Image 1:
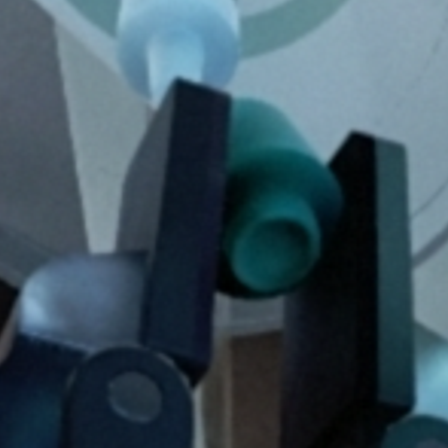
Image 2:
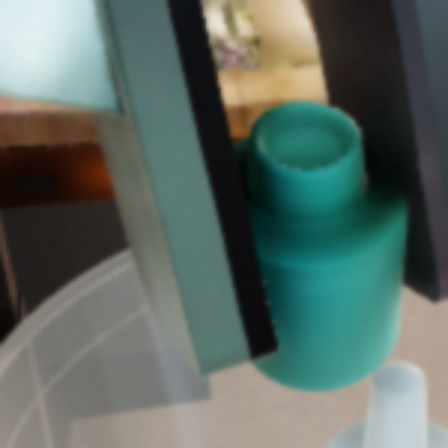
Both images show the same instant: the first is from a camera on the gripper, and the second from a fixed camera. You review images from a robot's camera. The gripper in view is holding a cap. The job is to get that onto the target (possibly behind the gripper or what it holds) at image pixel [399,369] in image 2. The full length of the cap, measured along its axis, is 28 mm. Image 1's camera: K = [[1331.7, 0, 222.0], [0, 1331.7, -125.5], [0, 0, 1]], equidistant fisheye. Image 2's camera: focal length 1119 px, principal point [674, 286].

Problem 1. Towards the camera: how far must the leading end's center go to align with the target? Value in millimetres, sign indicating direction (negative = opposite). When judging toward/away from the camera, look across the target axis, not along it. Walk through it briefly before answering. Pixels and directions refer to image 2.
Image 2: leading end at [319, 326], target at [399, 369]
Image 1: leading end at [232, 161], target at [173, 101]
Let g be the gap along the axis, d the offset away from image 2's camera, and s the offset to the right in image 2
s ≈ -8.9 mm
In image 2 it looks 4.3 mm out along the axis: 0.76 g + 0.65 d + 0.03 s = 4.3
In image 1 it looks 8.3 mm across the axis (right is positive): -0.63 d - 0.78 s = 8.3
Solving: g = 7.9 mm, d = -2.2 mm
=> -2.2
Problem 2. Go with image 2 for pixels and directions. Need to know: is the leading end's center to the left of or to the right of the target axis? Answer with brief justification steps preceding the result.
Leading end at [319, 326], target at [399, 369]
Gap along the axis ≈ 7.9 mm
Pushed straight on, it lands at [319, 381]
Its miss has a component of 80.3 px to the left
Scale that way ≈ 9.03 px/mm
Offset = 80.3 / 9.03 = 8.9 mm
=> left
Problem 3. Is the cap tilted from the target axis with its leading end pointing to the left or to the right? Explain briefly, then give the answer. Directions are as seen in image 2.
Leading end at [319, 326]
20 mm back along its center line: [310, 195]
If it were straight, that would be at [319, 168]
The difference has a component of 7.4 px to the left
At about 10.78 px/mm, that's 7.4 / 10.78 = 0.7 mm
Its rear end leans asin(0.7 / 20) = 2° that way, so its leading end points to the right
=> right
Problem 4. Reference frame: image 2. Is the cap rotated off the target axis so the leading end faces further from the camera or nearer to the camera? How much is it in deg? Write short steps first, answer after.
If it were straight, the cap would be seen about 52° from end-on
It's seen about 39° from end-on
Its rear end leans 52 - 39 = 13° nearer to the camera, so its leading end points further from the camera
=> 13° further
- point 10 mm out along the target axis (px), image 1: [170, 137]
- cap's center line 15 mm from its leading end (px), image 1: [255, 207]
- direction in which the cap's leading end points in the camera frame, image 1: [-0.17, -0.16, 0.97]
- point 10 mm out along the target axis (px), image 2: [403, 300]
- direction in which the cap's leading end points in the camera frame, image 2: [-0.19, 0.65, 0.73]
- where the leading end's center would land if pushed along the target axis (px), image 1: [232, 132]
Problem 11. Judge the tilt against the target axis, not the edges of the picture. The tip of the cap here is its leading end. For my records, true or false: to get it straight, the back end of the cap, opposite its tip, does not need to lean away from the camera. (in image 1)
False
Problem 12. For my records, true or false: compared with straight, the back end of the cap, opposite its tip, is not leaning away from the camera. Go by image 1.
True
